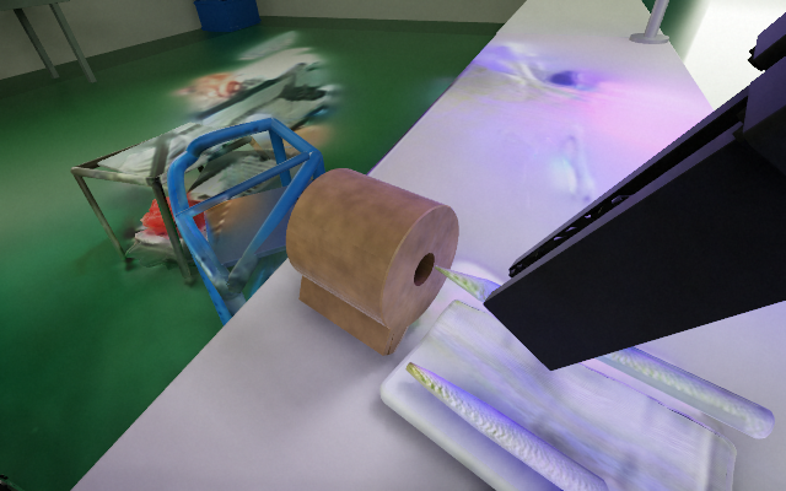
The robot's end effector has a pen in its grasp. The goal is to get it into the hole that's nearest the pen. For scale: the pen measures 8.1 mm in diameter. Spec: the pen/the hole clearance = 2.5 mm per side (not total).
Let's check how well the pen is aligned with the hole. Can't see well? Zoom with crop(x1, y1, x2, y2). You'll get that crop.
crop(380, 210, 510, 340)
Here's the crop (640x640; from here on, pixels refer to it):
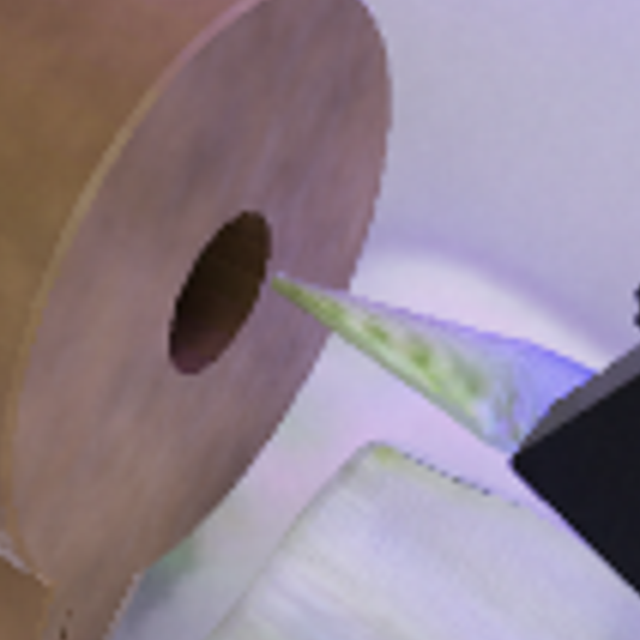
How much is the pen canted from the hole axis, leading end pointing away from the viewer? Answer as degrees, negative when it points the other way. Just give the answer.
-2
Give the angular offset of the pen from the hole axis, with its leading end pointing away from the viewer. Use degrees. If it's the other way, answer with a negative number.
-2
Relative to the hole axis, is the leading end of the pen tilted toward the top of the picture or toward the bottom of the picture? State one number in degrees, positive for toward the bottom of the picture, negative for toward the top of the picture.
0
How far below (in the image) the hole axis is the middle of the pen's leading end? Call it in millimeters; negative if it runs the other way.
-2.6
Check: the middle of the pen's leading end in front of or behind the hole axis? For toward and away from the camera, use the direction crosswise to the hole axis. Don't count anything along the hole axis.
Behind
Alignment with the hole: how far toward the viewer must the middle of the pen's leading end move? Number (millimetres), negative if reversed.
5.8
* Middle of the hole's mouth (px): (220, 293)
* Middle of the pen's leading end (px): (274, 280)
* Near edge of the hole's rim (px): (185, 277)
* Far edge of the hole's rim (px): (253, 308)
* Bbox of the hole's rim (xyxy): [169, 211, 270, 374]
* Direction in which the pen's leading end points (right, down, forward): [-0.79, -0.38, 0.47]
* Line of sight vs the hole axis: 66°
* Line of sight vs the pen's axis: 69°
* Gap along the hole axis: 1.0 mm
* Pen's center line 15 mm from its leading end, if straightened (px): (447, 363)
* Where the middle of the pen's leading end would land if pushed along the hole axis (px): (263, 275)
